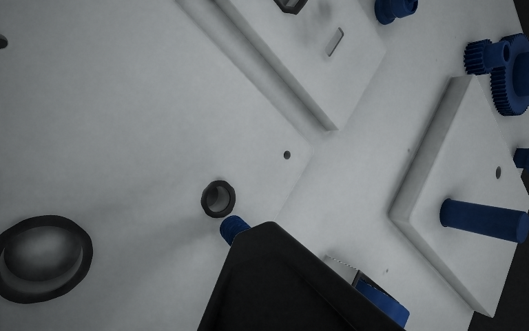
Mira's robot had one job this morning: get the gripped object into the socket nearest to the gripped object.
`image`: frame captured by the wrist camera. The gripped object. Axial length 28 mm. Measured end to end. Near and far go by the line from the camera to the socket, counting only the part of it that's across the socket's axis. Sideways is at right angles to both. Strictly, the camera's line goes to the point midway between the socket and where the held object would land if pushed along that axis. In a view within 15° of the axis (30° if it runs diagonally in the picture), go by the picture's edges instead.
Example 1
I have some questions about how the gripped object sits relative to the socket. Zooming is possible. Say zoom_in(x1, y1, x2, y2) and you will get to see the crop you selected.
zoom_in(170, 150, 290, 270)
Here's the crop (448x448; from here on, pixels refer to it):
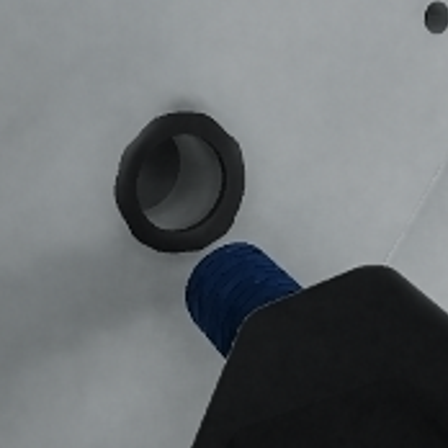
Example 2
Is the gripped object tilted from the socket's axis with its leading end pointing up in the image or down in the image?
Up
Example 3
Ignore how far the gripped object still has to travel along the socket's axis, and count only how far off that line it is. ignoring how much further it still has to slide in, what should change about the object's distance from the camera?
make it closer
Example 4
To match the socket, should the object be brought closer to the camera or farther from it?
Closer
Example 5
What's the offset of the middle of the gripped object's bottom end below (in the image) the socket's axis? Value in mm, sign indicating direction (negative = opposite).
6.5
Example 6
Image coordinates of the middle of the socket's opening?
(182, 183)
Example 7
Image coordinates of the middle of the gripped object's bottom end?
(228, 286)
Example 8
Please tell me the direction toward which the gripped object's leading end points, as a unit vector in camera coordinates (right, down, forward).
[-0.46, -0.18, 0.87]
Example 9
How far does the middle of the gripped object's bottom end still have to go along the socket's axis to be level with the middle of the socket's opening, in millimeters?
7.8 mm
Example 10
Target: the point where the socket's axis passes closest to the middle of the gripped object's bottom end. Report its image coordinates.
(222, 198)
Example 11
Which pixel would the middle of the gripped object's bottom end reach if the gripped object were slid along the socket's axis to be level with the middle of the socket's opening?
(188, 265)
